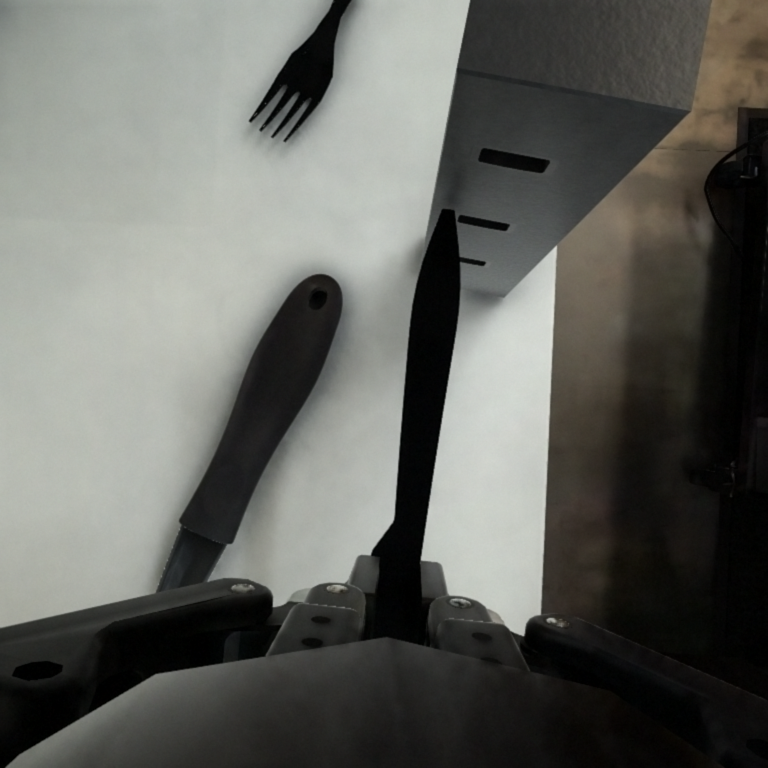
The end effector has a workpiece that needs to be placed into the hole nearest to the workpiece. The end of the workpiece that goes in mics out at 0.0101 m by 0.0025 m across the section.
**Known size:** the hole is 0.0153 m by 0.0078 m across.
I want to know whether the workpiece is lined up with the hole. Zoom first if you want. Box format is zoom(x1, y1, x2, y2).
zoom(340, 110, 550, 320)
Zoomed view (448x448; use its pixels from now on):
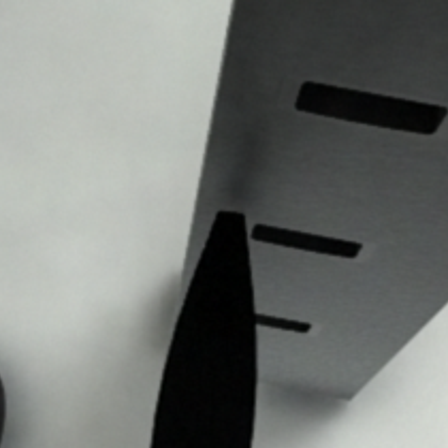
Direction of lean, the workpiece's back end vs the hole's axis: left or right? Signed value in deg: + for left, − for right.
-5
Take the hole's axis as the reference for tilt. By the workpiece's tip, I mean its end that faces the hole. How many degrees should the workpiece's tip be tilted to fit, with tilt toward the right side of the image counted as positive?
5°
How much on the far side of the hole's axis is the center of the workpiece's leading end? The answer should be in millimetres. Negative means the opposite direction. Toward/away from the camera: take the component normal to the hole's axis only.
-10
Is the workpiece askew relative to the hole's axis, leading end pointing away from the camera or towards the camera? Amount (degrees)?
Away, 1 deg
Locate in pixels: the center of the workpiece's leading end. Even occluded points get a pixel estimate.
(230, 213)
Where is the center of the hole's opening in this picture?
(305, 241)
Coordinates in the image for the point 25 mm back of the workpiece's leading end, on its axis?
(209, 398)
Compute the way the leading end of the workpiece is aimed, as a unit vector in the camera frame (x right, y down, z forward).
[0.12, -0.99, 0.05]
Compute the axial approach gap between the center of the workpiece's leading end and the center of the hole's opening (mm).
1 mm
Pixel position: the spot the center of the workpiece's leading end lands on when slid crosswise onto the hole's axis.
(303, 251)
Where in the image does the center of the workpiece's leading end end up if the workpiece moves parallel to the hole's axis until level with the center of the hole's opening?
(232, 203)
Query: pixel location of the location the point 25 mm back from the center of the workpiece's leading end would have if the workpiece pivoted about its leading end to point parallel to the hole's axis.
(194, 397)
